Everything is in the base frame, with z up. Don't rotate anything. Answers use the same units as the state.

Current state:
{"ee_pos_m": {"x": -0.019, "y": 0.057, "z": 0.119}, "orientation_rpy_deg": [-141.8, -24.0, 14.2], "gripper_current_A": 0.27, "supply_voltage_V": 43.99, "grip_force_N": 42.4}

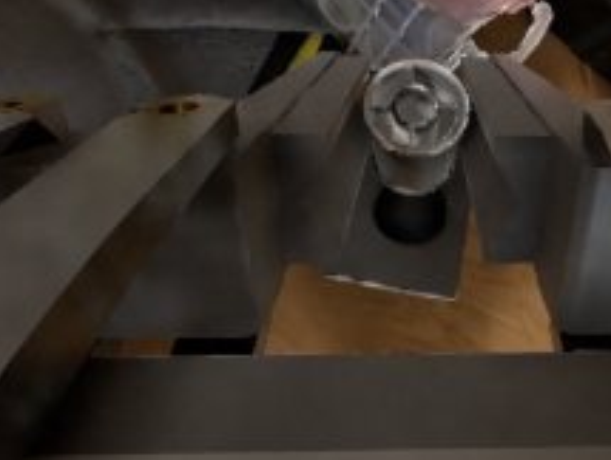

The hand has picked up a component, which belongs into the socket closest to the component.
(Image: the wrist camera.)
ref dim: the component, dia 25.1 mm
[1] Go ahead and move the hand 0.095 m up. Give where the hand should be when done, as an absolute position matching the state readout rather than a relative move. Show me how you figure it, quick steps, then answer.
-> Now at {"x": -0.019, "y": 0.057, "z": 0.119}
Move by {"x": 0.000, "y": 0.000, "z": 0.095}
x: -0.019 + 0.000 = -0.019
y: 0.057 + 0.000 = 0.057
z: 0.119 + 0.095 = 0.214
Answer: {"x": -0.019, "y": 0.057, "z": 0.214}
